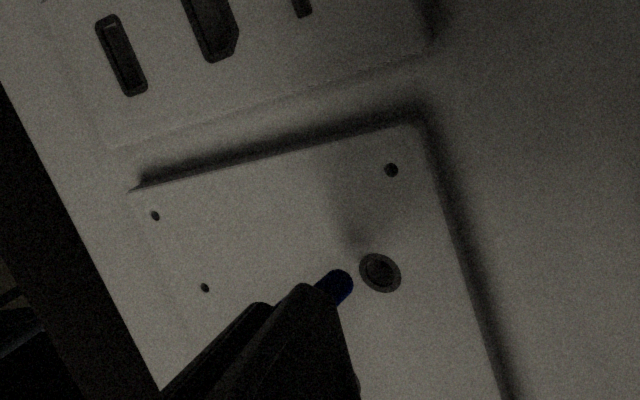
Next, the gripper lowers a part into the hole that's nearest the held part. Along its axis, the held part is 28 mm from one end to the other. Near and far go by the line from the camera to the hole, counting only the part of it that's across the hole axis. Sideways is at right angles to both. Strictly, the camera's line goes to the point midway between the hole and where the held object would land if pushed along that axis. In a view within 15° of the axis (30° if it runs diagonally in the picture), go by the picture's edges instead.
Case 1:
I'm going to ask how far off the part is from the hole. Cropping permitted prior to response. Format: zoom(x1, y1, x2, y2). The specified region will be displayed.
zoom(300, 230, 430, 360)
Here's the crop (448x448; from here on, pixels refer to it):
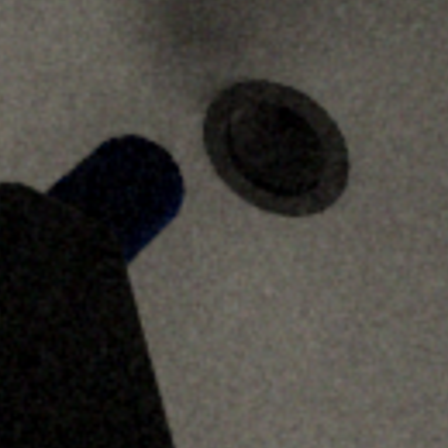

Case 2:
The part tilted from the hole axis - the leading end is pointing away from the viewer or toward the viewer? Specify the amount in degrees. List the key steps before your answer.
Leading end at x=137, y=181
10 mm back along its center line: x=86, y=228
If it were straight, that would be at x=80, y=251
The difference has a component of 19.5 px toward the viewer
At about 9.56 px/mm, that's 19.5 / 9.56 = 2.0 mm
Its back end leans asin(2.0 / 10) = 12° that way, so its leading end points away from the viewer
Answer: 12° away

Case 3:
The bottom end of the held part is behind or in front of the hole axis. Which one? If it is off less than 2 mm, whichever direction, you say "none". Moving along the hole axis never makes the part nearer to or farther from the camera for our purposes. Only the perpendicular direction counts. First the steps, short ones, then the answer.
Leading end at x=137, y=181, hole at x=274, y=149
Gap along the axis ≈ 9.0 mm
Pushed straight in, it lands at x=183, y=125
Its miss has a component of 36.8 px away from the viewer
Scale that way ≈ 9.36 px/mm
Offset = 36.8 / 9.36 = 3.9 mm
Answer: Behind

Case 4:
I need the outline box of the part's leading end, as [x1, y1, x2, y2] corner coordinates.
[89, 133, 185, 229]

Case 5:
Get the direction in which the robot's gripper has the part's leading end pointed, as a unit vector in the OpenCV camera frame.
[0.41, -0.22, 0.89]

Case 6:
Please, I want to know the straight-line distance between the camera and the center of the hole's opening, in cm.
15.9 cm

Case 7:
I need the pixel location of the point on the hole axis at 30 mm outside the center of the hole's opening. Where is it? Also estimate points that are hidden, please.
x=113, y=372
